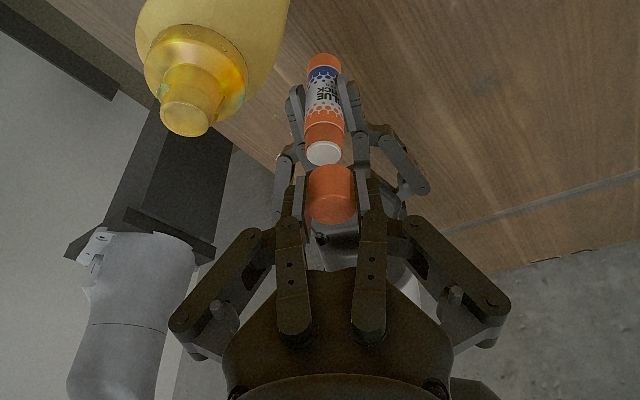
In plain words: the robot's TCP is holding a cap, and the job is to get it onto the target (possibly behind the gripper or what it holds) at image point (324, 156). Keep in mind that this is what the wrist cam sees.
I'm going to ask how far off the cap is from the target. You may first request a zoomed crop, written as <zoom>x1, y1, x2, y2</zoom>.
<zoom>290, 110, 410, 230</zoom>
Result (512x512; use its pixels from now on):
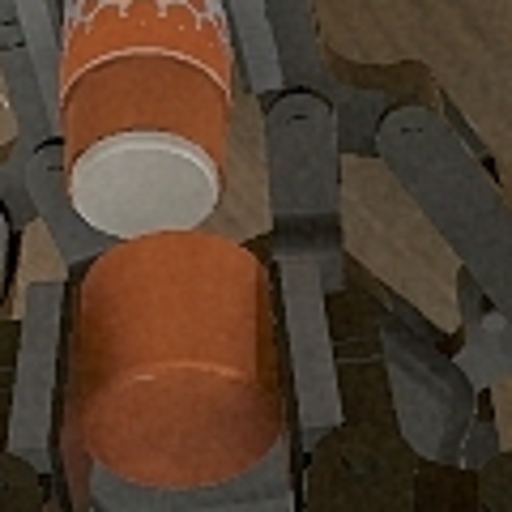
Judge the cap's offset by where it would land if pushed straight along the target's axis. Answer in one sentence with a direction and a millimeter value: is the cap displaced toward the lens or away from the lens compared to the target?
It is displaced 2 mm toward the lens.
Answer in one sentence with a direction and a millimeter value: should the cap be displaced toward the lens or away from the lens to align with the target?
It should be displaced 2 mm away from the lens.
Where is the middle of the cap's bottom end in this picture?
[176, 296]
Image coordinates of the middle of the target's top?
[145, 196]
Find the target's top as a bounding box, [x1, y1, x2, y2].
[71, 144, 219, 244]
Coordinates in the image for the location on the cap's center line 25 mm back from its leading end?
[180, 436]
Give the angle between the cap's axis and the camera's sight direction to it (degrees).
48°
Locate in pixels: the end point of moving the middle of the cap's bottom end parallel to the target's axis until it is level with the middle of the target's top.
[173, 186]
